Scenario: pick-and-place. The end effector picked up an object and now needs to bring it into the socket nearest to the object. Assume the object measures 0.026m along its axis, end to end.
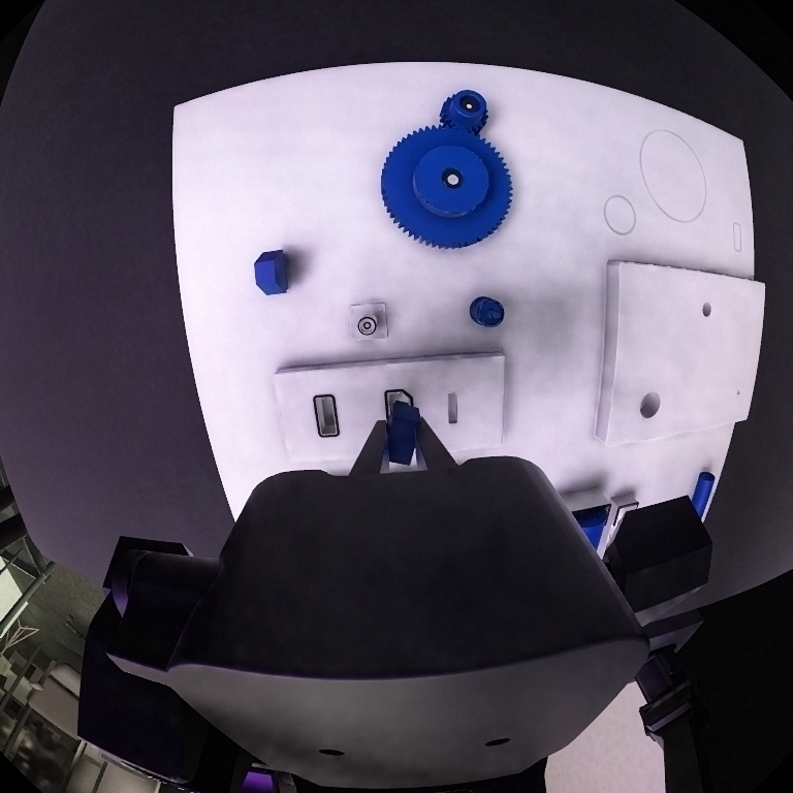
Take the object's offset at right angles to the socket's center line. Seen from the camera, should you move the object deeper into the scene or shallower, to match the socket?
Shallower
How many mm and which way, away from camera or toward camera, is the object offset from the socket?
0.9 mm away from the camera.
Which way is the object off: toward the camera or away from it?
Away from the camera, 0.9 mm.
